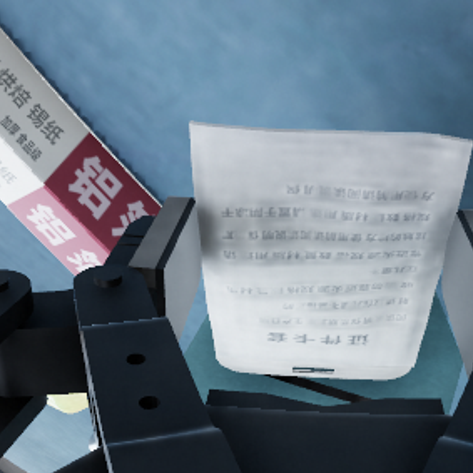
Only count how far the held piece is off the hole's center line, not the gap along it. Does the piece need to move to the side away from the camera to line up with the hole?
Yes
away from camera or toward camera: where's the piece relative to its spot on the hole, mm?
toward camera, 1.9 mm
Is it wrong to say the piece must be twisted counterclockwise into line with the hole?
Yes
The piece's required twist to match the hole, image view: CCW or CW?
CW
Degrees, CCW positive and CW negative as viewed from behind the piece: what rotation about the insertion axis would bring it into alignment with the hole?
-18°
